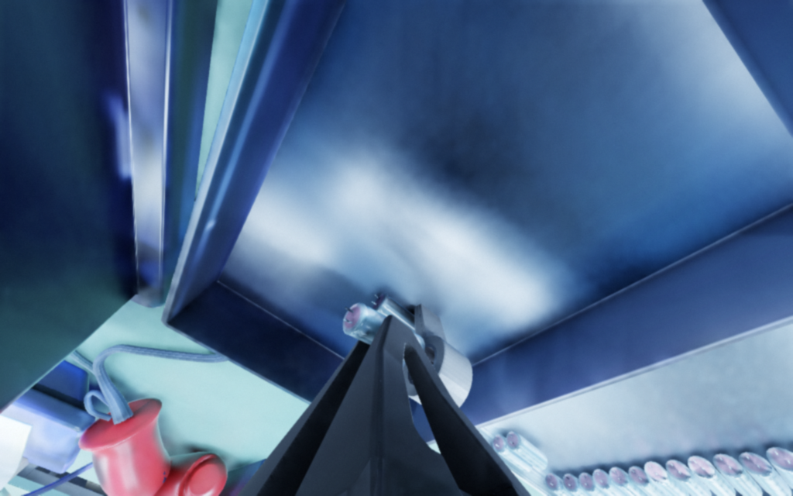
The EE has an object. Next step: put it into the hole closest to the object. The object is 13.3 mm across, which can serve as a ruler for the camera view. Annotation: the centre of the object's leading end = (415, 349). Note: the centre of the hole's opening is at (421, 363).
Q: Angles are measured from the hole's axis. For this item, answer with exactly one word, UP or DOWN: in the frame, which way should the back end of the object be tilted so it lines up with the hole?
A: UP

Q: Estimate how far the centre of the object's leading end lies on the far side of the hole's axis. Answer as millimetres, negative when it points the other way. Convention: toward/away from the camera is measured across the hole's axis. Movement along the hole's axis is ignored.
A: 6.9

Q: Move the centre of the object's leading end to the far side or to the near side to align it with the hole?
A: near side

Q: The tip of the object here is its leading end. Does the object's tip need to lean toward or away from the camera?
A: It needs to lean toward the camera.

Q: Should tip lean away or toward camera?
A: toward
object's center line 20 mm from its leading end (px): (387, 335)
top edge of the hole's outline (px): (431, 347)
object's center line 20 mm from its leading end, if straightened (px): (383, 327)
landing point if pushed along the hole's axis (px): (419, 352)
